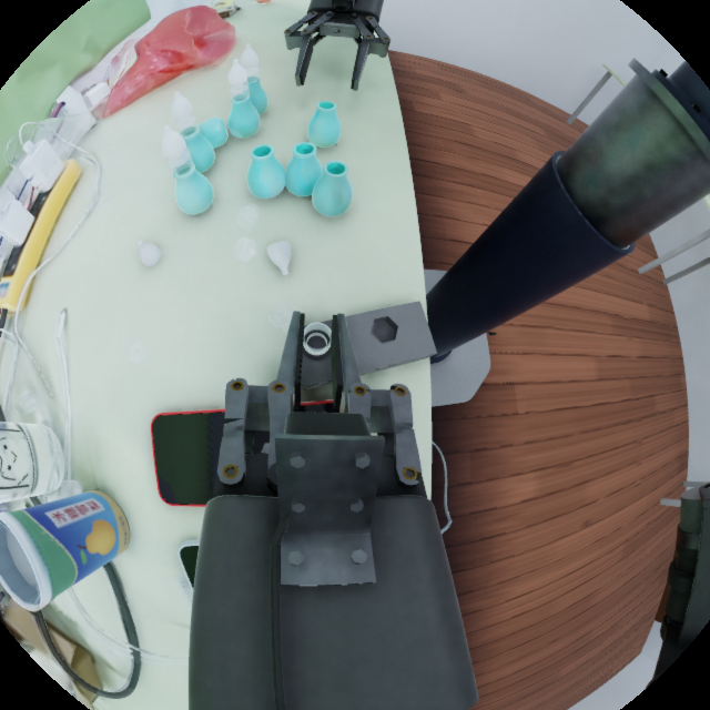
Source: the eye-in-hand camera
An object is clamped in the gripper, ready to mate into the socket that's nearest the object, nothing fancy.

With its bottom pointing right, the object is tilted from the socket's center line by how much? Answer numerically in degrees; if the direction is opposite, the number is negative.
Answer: -1

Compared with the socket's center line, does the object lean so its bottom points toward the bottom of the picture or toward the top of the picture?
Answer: down

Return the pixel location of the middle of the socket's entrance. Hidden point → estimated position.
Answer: [316, 345]

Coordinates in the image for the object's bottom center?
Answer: [316, 344]

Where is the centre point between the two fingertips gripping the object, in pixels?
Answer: [317, 327]

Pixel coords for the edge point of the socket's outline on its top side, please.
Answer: [317, 330]

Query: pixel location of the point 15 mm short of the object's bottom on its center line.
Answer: [317, 337]

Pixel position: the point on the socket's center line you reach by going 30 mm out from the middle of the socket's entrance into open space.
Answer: [317, 334]

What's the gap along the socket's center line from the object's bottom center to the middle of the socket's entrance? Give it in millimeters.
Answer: Hard to tell from nearly end-on: about 0 to 14 mm. A look from the side would settle it.

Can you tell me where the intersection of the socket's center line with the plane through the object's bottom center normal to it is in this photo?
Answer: [316, 344]

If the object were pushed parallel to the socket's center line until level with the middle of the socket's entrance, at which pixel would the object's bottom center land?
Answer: [316, 345]
